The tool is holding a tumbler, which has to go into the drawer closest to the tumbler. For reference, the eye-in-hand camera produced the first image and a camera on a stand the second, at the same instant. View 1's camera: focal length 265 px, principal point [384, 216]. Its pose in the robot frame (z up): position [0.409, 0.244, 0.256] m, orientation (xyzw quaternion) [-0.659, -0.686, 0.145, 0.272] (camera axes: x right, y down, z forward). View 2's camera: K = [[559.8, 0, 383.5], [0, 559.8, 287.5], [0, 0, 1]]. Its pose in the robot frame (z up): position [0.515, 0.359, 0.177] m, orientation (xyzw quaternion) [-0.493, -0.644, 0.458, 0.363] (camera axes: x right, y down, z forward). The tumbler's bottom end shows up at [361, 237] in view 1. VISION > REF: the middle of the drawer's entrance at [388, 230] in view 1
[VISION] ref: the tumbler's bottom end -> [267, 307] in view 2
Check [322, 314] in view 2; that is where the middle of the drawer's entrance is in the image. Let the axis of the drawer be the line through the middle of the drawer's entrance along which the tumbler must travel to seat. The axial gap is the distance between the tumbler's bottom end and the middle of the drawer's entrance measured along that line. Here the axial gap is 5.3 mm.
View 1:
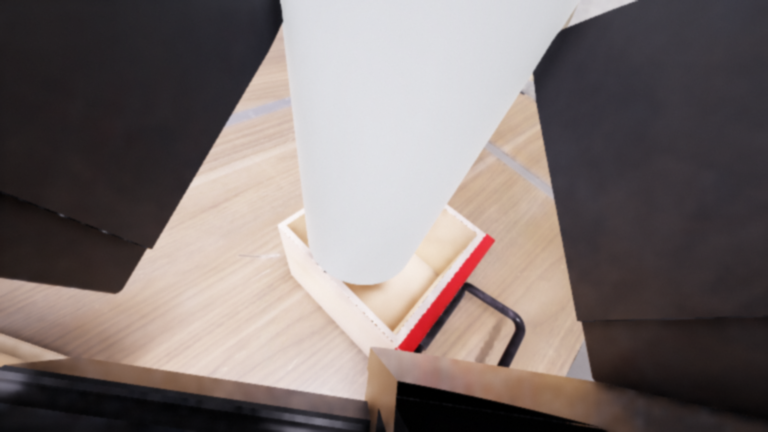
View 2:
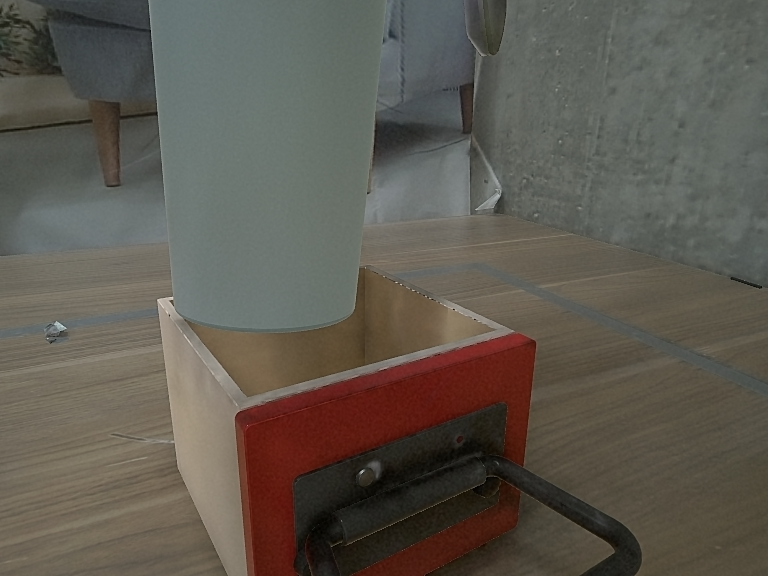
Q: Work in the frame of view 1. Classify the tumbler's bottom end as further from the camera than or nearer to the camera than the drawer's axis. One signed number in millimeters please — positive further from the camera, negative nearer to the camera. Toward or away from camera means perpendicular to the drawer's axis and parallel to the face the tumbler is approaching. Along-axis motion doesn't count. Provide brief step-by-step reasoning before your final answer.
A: View 1: bottom at [361, 237], drawer at [388, 230]
View 2: bottom at [267, 307], drawer at [322, 314]
Let g be the gap along the axis, d the offset away from view 1's camera, and s the offset to the right in view 1
s ≈ -16.5 mm
In view 1 it looks -11.5 mm out along the axis: 0.55 g + 0.83 d + 0.06 s = -11.5
In view 2 it looks 3.7 mm out along the axis: 0.93 g + 0.29 d - 0.21 s = 3.7
Solving: g = 5.3 mm, d = -16.2 mm
So: -16.2
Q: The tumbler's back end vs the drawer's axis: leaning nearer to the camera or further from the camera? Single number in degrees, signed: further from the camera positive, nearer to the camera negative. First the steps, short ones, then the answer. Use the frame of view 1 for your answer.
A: Bottom at [361, 237]
50 mm back along its center line: [374, 186]
If it were straight, that would be at [372, 192]
The difference has a component of 7.0 px further from the camera
At about 1.39 px/mm, that's 7.0 / 1.39 = 5.0 mm
Its back end leans asin(5.0 / 50) = 6° that way, so its bottom points nearer to the camera
So: 6
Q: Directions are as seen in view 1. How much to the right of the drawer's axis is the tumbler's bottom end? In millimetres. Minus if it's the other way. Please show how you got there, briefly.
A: Bottom at [361, 237], drawer at [388, 230]
Gap along the axis ≈ 5.3 mm
Pushed straight in, it lands at [361, 241]
Its miss has a component of 22.6 px to the left
Scale that way ≈ 1.37 px/mm
Offset = 22.6 / 1.37 = 16.5 mm
So: -16.5
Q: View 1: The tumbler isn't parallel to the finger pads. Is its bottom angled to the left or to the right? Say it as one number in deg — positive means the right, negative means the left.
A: -3
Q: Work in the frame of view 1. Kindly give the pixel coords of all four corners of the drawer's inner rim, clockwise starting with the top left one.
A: [285, 225], [383, 160], [477, 234], [395, 336]
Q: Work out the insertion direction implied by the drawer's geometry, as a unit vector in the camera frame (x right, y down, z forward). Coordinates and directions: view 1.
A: [-0.18, 0.56, 0.81]
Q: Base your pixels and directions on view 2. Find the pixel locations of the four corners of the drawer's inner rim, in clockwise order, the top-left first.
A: [167, 299], [365, 267], [498, 331], [246, 399]
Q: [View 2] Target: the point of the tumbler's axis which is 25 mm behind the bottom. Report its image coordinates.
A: [268, 247]
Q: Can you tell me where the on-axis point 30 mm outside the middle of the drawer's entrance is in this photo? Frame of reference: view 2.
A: [321, 246]
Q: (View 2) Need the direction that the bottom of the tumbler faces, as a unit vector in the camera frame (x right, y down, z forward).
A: [-0.06, 0.97, 0.23]
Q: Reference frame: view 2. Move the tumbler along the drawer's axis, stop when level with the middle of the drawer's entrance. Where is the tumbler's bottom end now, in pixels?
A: [267, 319]
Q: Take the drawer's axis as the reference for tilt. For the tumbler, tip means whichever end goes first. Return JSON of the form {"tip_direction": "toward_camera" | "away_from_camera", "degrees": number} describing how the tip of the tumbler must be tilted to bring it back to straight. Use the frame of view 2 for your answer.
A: {"tip_direction": "away_from_camera", "degrees": 5}
